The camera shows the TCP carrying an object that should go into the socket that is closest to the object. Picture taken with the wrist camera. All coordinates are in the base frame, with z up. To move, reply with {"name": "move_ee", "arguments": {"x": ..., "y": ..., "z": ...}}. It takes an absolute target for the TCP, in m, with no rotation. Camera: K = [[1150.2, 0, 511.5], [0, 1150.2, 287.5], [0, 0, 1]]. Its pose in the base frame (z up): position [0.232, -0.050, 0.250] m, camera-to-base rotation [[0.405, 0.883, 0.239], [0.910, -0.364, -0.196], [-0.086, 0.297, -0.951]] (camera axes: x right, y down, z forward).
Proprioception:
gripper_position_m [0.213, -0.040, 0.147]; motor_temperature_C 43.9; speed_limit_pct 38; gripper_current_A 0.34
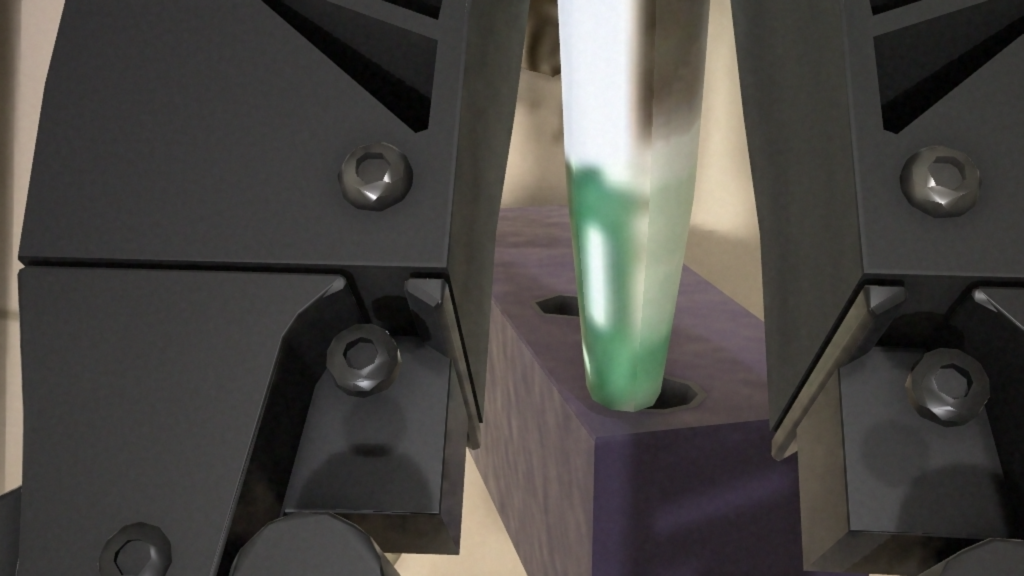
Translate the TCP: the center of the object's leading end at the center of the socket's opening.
{"name": "move_ee", "arguments": {"x": 0.217, "y": -0.038, "z": 0.141}}
